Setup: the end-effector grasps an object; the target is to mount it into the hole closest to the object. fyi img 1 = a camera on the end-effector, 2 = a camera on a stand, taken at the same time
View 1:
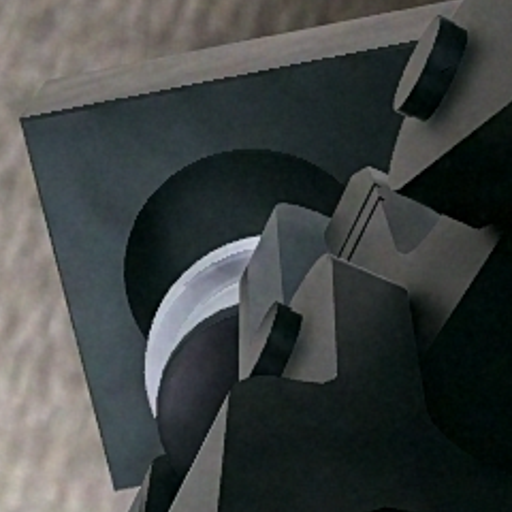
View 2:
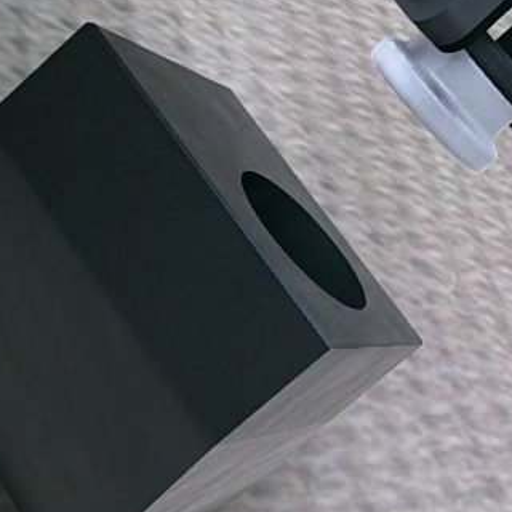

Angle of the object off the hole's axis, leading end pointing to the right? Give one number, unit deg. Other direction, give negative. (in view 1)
-1
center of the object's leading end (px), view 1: (280, 359)
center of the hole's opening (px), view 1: (252, 274)
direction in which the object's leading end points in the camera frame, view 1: [-0.04, -0.31, 0.95]
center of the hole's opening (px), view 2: (305, 239)
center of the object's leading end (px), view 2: (423, 115)
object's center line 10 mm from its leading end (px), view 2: (476, 67)
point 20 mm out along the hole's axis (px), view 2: (410, 149)
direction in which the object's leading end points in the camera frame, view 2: [-0.75, 0.65, 0.14]
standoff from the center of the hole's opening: 24.4 mm
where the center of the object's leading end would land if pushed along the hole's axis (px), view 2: (296, 225)
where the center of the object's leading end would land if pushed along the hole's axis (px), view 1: (281, 275)

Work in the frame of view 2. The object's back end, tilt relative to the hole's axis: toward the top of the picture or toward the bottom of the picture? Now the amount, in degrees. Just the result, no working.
1° up

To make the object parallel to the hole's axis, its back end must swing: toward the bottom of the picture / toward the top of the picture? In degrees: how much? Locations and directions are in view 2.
1° down
